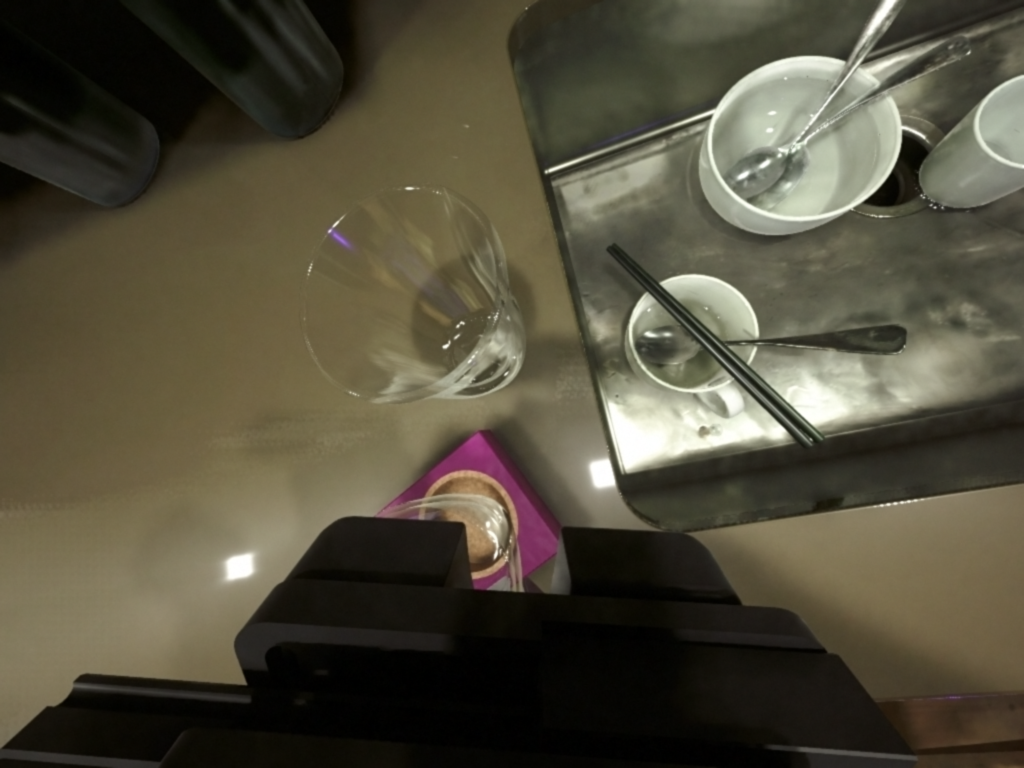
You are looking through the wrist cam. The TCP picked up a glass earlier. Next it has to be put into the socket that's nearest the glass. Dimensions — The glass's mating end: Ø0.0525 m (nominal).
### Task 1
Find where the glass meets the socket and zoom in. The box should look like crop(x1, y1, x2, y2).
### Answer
crop(350, 410, 590, 650)
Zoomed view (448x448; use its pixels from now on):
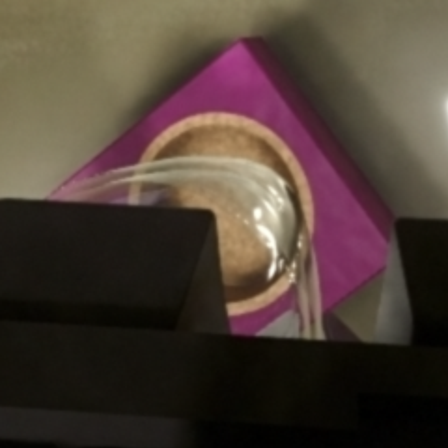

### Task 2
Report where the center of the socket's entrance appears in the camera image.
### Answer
(217, 212)

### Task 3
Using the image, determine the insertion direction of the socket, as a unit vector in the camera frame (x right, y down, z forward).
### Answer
[0.22, 0.11, 0.97]

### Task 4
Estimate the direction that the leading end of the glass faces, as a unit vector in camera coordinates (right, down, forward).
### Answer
[0.16, 0.06, 0.98]

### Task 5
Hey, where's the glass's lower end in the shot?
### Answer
(235, 228)

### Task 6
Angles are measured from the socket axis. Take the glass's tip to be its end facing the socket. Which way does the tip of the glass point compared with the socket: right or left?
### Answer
Left

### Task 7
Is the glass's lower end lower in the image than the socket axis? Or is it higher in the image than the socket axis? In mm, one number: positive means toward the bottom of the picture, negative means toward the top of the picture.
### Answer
4.4

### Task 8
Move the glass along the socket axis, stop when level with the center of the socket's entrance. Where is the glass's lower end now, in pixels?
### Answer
(237, 227)

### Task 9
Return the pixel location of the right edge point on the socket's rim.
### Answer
(302, 218)

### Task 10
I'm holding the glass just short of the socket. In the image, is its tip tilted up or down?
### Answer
Up

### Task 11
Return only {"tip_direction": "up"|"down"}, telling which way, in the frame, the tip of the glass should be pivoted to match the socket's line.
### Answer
{"tip_direction": "down"}

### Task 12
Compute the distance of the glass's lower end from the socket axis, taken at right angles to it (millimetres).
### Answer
7.9
